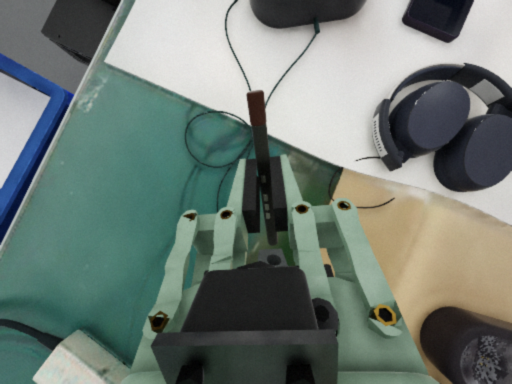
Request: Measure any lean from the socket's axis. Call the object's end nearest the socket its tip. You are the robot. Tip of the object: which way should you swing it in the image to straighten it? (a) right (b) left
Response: b

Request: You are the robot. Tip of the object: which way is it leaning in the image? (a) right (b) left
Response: a

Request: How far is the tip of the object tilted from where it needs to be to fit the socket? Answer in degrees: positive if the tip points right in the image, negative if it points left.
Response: +10°

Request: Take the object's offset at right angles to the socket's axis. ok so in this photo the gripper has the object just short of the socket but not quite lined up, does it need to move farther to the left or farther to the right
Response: farther to the right

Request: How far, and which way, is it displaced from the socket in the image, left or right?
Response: 3 mm left

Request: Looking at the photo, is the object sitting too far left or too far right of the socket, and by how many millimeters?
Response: Too far left, 3 mm

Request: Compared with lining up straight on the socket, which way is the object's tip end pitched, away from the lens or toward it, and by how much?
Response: Away from the lens, 9°
